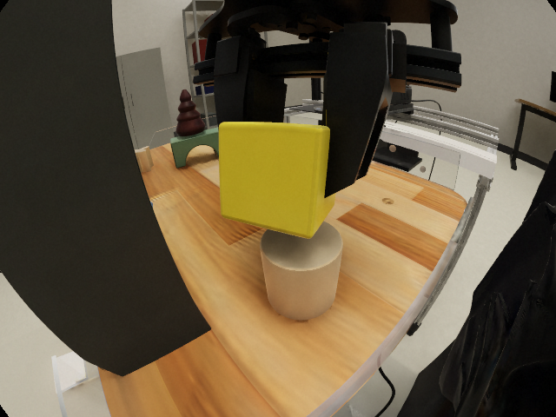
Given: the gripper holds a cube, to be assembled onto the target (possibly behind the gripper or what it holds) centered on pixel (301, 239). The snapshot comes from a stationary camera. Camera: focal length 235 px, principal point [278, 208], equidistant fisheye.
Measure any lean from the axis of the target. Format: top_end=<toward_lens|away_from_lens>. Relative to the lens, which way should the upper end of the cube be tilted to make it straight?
top_end=toward_lens
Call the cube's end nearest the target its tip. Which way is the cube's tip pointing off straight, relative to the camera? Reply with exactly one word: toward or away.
toward
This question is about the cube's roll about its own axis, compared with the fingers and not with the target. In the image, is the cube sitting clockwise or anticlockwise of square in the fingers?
anticlockwise
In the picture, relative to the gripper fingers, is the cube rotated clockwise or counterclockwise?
It's rotated counterclockwise.
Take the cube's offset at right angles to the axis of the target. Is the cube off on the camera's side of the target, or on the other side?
the other side
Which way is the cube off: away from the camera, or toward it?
away
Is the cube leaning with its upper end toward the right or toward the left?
Its upper end is leaning toward the right.
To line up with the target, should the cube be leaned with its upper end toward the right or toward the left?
Its upper end should be leaned toward the left.
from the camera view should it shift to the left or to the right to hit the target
to the right
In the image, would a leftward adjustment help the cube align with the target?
No
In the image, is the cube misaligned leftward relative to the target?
Yes
